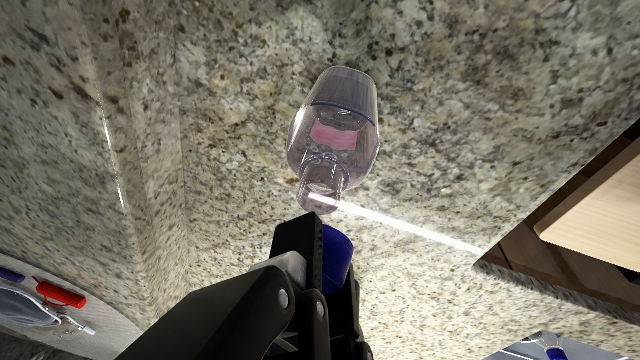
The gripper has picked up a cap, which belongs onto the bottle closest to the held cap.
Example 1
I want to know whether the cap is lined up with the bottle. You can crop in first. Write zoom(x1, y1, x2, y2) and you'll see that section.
zoom(280, 110, 420, 250)
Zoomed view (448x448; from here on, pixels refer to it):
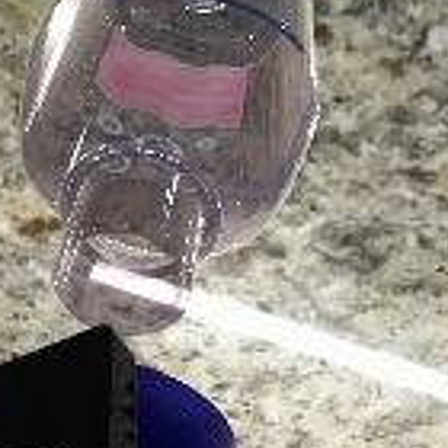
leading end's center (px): [140, 421]
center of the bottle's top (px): [121, 283]
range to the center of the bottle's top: 14.4 cm
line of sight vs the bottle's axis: 41°
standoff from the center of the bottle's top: 25.4 mm
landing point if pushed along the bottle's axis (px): [161, 311]
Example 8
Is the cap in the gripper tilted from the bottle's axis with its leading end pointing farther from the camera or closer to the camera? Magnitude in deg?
10° closer
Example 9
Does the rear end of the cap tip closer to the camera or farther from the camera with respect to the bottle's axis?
farther
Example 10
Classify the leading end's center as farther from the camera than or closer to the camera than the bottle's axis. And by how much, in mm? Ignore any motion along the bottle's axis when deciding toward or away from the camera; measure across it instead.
4.4 mm farther
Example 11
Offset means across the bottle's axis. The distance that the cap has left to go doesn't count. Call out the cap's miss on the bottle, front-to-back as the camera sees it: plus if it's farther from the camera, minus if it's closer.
+4.4 mm
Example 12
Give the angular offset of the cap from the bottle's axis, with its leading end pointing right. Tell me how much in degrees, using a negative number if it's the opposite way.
+8
